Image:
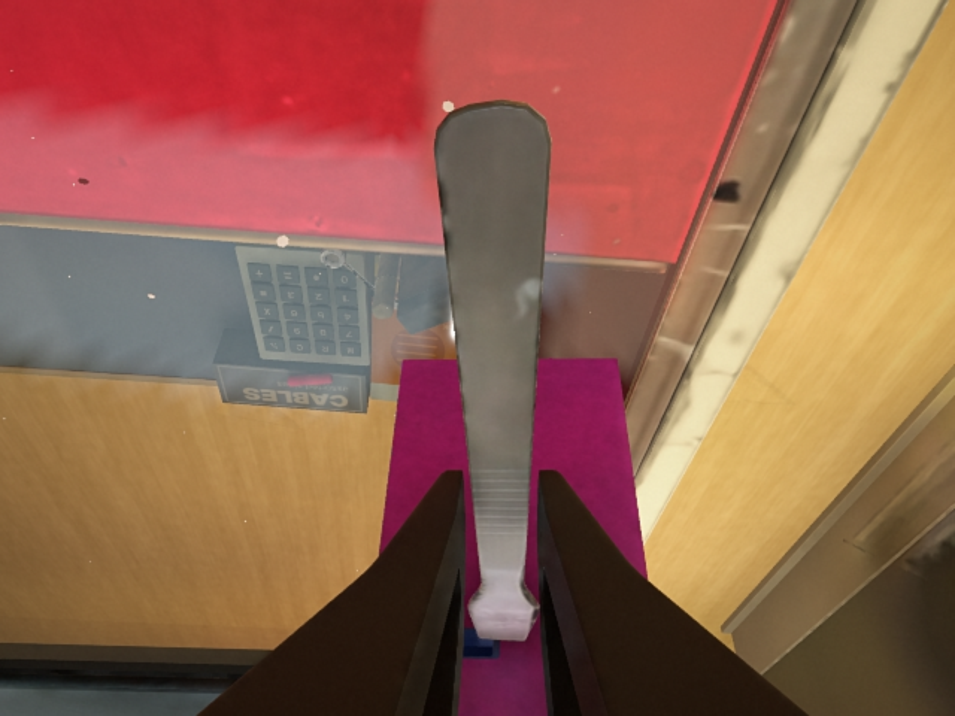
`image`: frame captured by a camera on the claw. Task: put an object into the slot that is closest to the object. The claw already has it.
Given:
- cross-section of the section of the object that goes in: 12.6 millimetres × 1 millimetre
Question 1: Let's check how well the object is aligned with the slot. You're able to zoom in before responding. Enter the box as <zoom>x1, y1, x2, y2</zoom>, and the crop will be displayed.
<zoom>380, 436, 660, 716</zoom>
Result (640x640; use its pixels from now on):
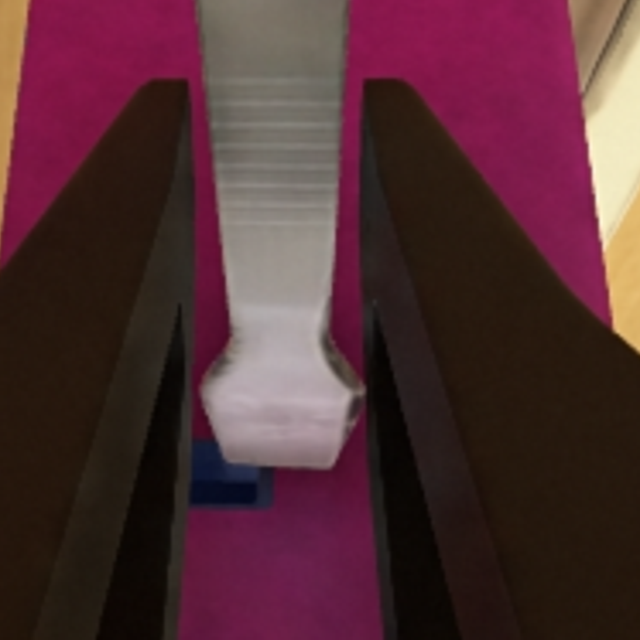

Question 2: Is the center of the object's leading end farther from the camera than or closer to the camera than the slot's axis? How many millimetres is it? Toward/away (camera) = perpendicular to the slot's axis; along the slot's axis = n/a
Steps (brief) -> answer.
Leading end at (280, 464), slot at (166, 472)
Gap along the axis ≈ 2.5 mm
Pushed straight in, it lands at (280, 474)
Its miss has a component of 15.0 px closer to the camera
Scale that way ≈ 10.71 px/mm
Offset = 15.0 / 10.71 = 1.4 mm
Answer: Closer, 1.4 mm

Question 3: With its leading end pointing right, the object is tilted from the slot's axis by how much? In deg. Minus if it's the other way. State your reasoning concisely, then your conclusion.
Leading end at (280, 464)
50 mm back along its center line: (273, 192)
If it were straight, that would be at (272, 201)
The difference has a component of 1.7 px right
At about 14.26 px/mm, that's 1.7 / 14.26 = 0.1 mm
Its back end leans asin(0.1 / 50) = 0° that way
Answer: 0

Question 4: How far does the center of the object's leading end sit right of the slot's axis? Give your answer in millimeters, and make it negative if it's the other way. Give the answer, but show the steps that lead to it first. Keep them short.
Leading end at (280, 464), slot at (166, 472)
Gap along the axis ≈ 2.5 mm
Pushed straight in, it lands at (280, 474)
Its miss has a component of 113.6 px right
Scale that way ≈ 10.67 px/mm
Offset = 113.6 / 10.67 = 10.6 mm
Answer: 10.6

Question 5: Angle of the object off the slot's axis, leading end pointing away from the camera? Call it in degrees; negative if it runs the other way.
-1
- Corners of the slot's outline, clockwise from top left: (77, 441), (258, 443), (258, 504), (72, 502)
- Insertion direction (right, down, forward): [0.04, 0.66, 0.75]
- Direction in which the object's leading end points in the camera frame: [0.04, 0.67, 0.74]
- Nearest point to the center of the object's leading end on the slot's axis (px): (164, 462)
